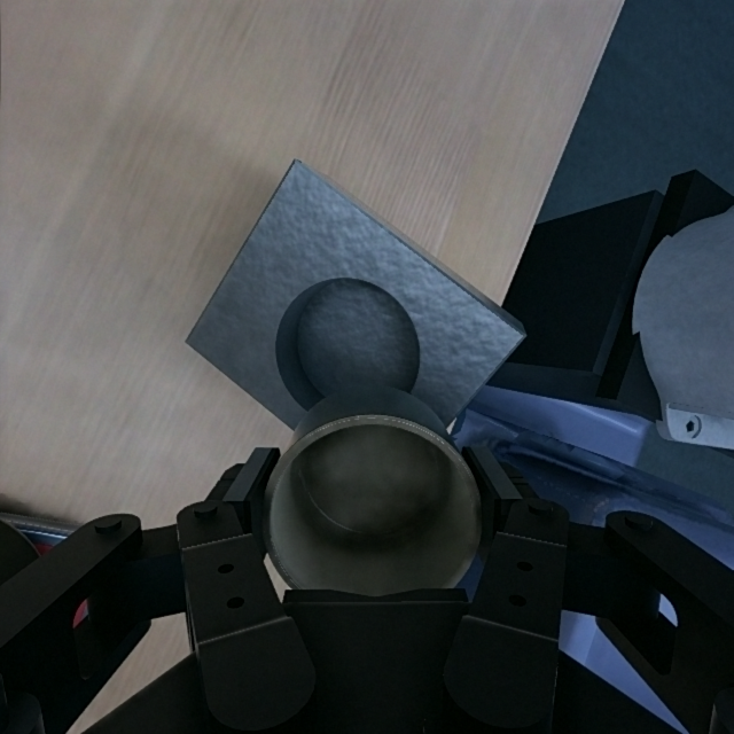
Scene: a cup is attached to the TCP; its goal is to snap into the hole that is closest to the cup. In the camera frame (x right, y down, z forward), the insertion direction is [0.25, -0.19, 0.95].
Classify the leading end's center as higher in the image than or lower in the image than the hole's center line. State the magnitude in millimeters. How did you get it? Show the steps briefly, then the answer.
Leading end at [370, 466], hole at [345, 354]
Gap along the axis ≈ 32.1 mm
Pushed straight in, it lands at [390, 435]
Its miss has a component of 77.9 px toward the bottom of the picture
Scale that way ≈ 2.5 px/mm
Offset = 77.9 / 2.5 = 31.2 mm
Answer: lower, 31.2 mm
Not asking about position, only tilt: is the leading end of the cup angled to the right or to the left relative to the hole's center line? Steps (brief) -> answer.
Leading end at [370, 466]
30 mm back along its center line: [371, 507]
If it were straight, that would be at [344, 508]
The difference has a component of 26.6 px to the right
At about 3.58 px/mm, that's 26.6 / 3.58 = 7.4 mm
Its tail end leans asin(7.4 / 30) = 14° that way, so its leading end points to the left
Answer: left
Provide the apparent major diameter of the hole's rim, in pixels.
151 px
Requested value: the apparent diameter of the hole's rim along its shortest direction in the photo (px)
141 px
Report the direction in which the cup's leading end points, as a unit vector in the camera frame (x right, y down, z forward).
[0.00, -0.18, 0.98]
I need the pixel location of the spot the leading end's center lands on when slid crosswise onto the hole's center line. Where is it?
[316, 370]
